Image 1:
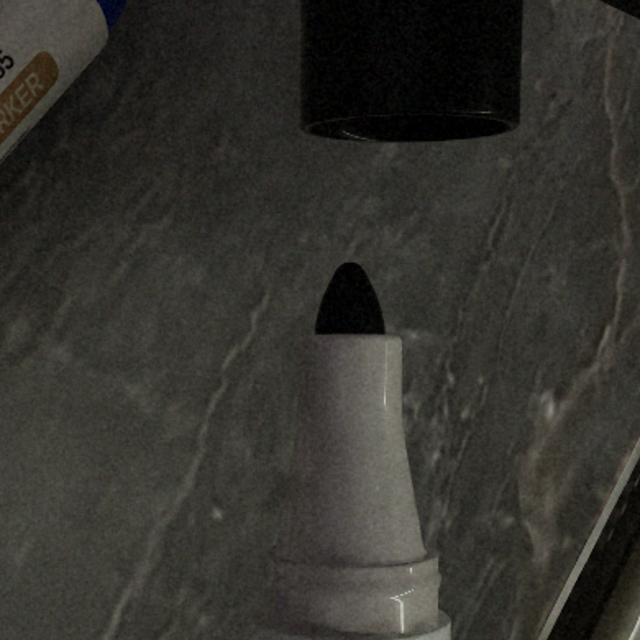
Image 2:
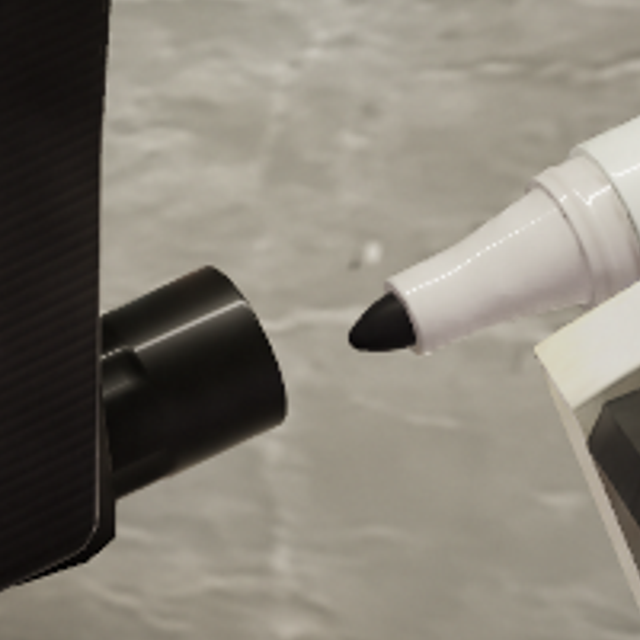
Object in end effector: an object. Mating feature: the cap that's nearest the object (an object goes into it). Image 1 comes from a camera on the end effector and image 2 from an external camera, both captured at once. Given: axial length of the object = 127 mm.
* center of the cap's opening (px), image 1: (408, 129)
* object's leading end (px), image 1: (349, 261)
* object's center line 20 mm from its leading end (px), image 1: (349, 561)
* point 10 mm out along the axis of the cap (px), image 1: (406, 286)
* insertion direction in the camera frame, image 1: [0.00, -0.99, -0.17]
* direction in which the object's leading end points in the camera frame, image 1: [0.00, -1.00, -0.10]
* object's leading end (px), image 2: (349, 343)
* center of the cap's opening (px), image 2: (243, 344)
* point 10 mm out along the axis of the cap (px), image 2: (351, 293)
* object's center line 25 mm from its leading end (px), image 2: (621, 217)
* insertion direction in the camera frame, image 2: [-0.88, 0.41, -0.23]
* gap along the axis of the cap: 8.4 mm
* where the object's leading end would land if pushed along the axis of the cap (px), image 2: (259, 386)
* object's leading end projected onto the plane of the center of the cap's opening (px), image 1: (350, 130)
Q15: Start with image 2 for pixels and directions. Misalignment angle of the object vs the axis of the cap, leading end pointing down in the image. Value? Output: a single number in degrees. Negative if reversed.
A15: -1
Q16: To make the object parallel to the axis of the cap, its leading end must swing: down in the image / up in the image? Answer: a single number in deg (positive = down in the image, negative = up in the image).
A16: 1
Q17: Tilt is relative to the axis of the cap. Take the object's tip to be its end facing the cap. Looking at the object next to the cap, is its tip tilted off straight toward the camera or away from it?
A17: Its tip is tilted off away from the camera.
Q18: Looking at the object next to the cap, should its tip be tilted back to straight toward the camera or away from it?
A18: Its tip should be tilted back toward the camera.
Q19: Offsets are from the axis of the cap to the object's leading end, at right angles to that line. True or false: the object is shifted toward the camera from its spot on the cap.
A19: False
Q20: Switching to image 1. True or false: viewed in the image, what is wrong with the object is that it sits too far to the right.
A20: False
